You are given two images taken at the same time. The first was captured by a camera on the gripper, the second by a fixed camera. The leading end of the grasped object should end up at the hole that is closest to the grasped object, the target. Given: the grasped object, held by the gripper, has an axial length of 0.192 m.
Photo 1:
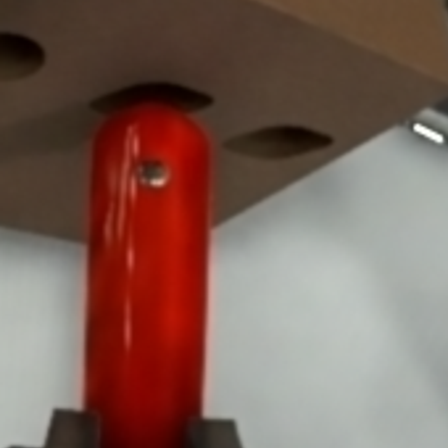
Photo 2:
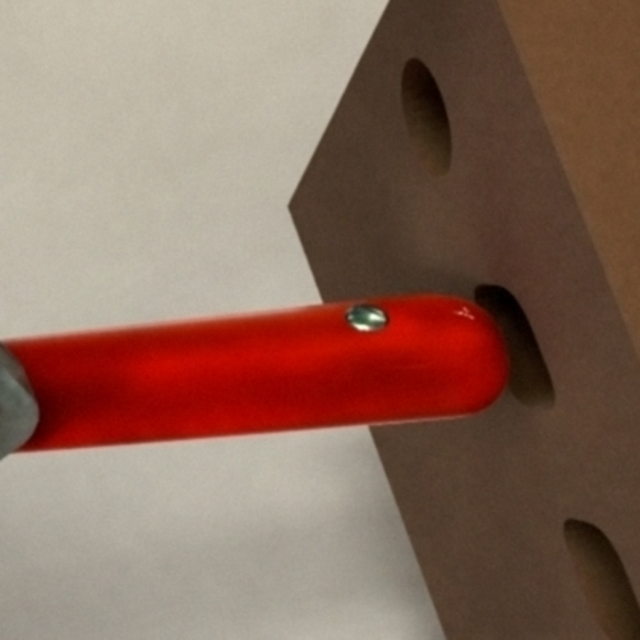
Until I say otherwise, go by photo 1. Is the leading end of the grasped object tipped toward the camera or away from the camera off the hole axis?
away
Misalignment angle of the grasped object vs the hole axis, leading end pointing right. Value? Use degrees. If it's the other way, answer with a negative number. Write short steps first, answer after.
Leading end at (153, 109)
50 mm back along its center line: (143, 390)
If it were straight, that would be at (174, 400)
The difference has a component of 29.5 px left
At about 6.75 px/mm, that's 29.5 / 6.75 = 4.4 mm
Its back end leans asin(4.4 / 50) = 5° that way, so its leading end points right
Answer: 5
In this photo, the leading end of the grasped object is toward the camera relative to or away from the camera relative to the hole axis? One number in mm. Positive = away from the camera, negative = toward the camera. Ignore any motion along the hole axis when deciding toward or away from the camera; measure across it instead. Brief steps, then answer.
Photo 1: leading end at (153, 109), hole at (151, 102)
Photo 2: leading end at (503, 348), hole at (514, 346)
Let g be the gap along the axis, d the offset away from photo 1's camera, and s the offset to the right in photo 1
s ≈ 0.2 mm
In photo 1 it looks 1.1 mm out along the axis: 0.87 g + 0.5 d = 1.1
In photo 2 it looks -0.1 mm across the axis (down is positive): 0.81 d + 0.58 s = -0.1
Solving: g = 1.4 mm, d = -0.3 mm
Answer: -0.3
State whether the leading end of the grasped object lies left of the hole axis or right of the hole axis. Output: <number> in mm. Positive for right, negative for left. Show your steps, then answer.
Leading end at (153, 109), hole at (151, 102)
Gap along the axis ≈ 1.4 mm
Pushed straight in, it lands at (152, 102)
Its miss has a component of 1.1 px right
Scale that way ≈ 5.92 px/mm
Offset = 1.1 / 5.92 = 0.2 mm
Answer: 0.2
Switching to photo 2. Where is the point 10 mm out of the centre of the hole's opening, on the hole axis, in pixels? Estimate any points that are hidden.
(432, 368)
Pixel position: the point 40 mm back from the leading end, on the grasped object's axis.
(159, 387)
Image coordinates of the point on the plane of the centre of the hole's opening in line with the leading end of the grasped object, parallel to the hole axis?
(514, 345)
